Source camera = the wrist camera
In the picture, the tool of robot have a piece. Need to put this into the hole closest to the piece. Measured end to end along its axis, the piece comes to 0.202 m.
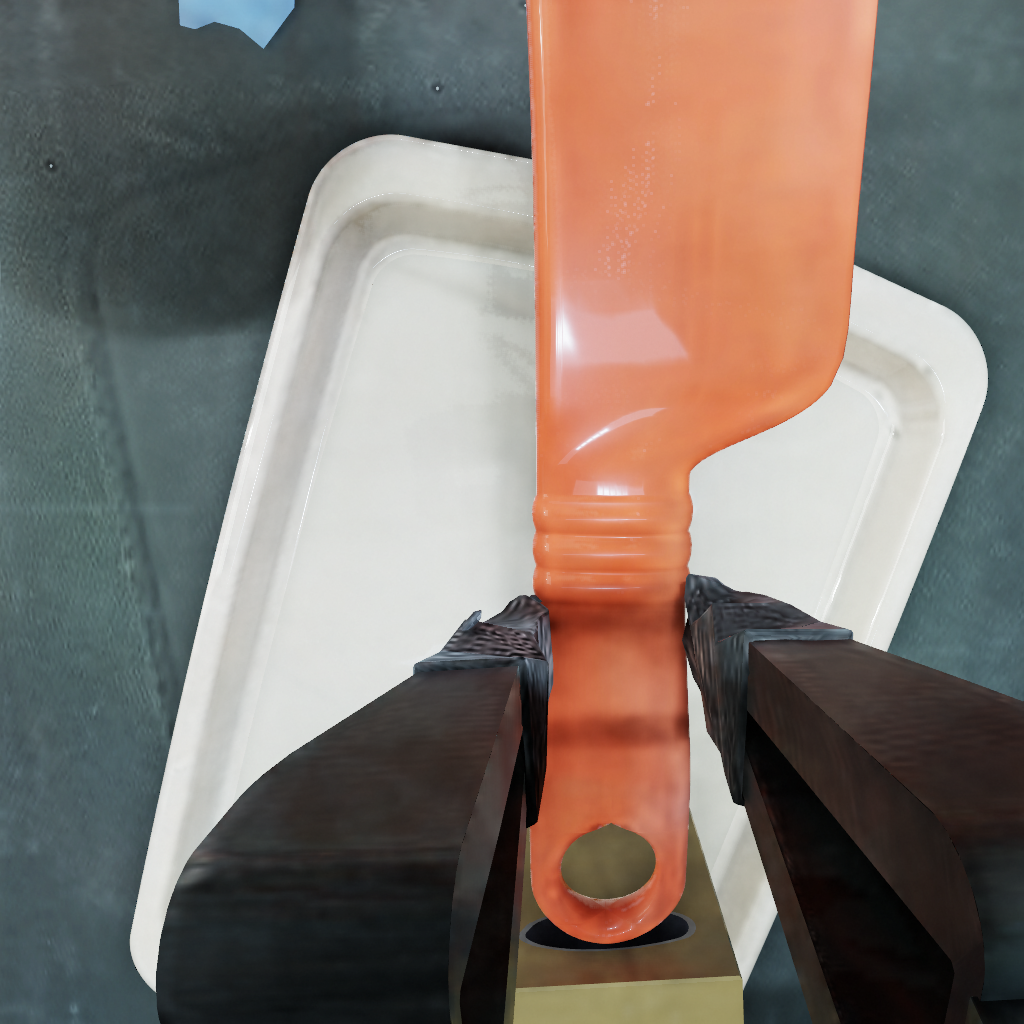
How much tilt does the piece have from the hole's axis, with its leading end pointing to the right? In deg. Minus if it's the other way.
-5.0
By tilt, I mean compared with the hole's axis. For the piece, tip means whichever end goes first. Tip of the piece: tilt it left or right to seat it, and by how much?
Right by 5.0°
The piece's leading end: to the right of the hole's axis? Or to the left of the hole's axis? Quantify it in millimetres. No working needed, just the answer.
0.5 mm left
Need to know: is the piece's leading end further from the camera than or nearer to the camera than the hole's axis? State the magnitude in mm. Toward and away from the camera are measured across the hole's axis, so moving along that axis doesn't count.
5.5 mm nearer
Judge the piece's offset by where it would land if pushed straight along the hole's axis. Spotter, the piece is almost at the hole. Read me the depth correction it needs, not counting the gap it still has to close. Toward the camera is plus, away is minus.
-5.5 mm
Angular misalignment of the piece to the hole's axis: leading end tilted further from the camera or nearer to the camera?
Further
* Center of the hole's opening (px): [606, 928]
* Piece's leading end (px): [603, 932]
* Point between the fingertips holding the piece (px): [612, 605]
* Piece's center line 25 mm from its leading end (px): [610, 811]
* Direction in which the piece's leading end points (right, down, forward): [-0.01, 0.92, 0.38]
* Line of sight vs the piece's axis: 45.0°
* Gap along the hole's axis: 3.2 mm
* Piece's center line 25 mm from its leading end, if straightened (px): [595, 797]
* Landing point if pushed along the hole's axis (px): [604, 948]
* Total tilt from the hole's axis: 10.1°
